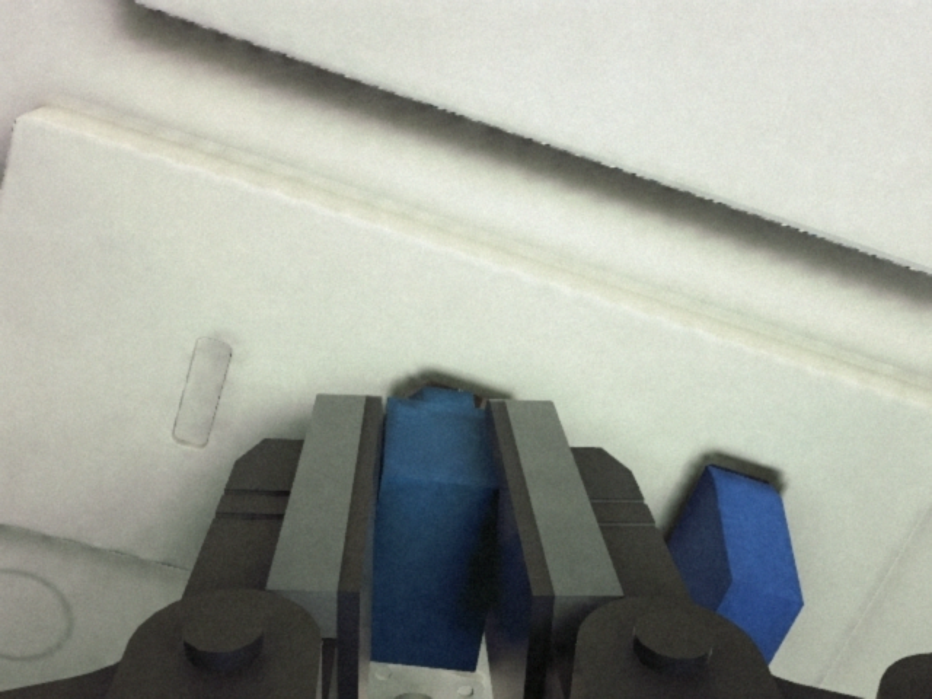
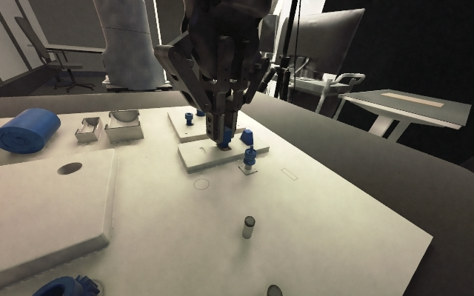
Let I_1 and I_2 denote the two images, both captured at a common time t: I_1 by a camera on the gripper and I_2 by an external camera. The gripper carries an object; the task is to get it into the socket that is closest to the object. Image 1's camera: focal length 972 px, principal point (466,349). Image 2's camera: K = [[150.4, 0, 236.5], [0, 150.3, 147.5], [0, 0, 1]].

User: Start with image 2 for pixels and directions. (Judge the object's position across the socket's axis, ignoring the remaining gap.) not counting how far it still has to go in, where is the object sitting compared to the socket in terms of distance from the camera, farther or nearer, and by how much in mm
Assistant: farther, 1.1 mm

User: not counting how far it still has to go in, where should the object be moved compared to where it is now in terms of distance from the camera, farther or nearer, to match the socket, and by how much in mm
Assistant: nearer, 1.1 mm

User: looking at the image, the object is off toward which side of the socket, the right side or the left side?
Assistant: the left side

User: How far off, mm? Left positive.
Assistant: 1.5 mm

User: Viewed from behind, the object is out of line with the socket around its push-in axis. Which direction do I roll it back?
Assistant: Clockwise

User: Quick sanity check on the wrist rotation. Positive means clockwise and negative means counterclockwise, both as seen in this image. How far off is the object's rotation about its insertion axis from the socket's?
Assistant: -10°
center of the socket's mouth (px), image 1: (431,461)
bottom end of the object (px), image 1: (429,450)
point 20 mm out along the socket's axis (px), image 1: (433,556)
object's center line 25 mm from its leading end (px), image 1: (431,571)
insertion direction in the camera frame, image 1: [-0.04, -0.38, 0.92]
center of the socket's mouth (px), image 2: (223,146)
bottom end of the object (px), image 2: (222,145)
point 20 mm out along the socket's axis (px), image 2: (224,133)
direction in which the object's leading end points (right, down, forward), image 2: [-0.09, 0.85, 0.53]
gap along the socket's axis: 0.7 mm
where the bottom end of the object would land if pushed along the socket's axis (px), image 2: (222,145)
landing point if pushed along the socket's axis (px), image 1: (429,448)

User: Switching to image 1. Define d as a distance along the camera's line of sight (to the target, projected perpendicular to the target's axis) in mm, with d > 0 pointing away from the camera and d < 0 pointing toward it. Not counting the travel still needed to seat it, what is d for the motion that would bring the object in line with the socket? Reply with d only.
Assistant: 1.8
